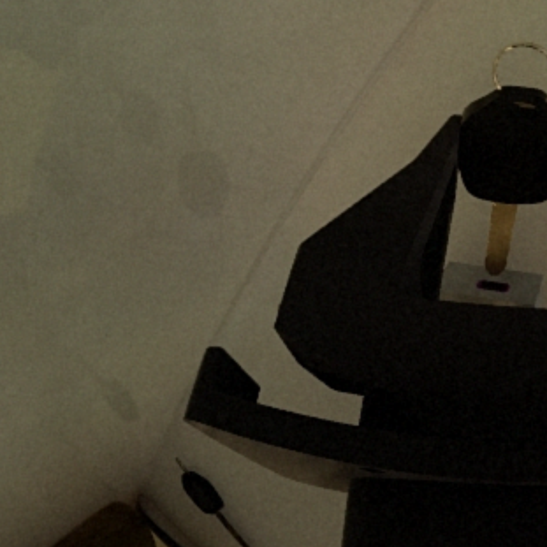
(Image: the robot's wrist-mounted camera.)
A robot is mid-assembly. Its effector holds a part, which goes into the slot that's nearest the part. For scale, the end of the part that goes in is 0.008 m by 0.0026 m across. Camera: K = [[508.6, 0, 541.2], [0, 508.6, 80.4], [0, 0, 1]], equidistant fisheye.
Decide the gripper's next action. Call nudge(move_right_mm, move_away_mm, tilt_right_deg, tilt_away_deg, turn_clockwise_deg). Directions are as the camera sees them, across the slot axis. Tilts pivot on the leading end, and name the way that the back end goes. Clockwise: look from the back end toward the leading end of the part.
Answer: nudge(-0.5, -2.3, -7, 12, 14)
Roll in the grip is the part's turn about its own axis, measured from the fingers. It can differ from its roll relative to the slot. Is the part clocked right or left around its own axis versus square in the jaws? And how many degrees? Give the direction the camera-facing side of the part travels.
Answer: Hard to tell from this view: somewhere between 23 degrees left and 8 degrees right. I'd look again from closer, or from another side.
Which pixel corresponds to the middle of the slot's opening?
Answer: (492, 286)
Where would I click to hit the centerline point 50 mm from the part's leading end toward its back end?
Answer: (511, 168)
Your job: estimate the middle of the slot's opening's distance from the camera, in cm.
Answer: 19.1 cm
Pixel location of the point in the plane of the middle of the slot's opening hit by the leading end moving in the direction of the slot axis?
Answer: (494, 282)
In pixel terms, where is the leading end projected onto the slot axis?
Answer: (492, 277)
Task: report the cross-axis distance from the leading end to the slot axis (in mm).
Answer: 2 mm
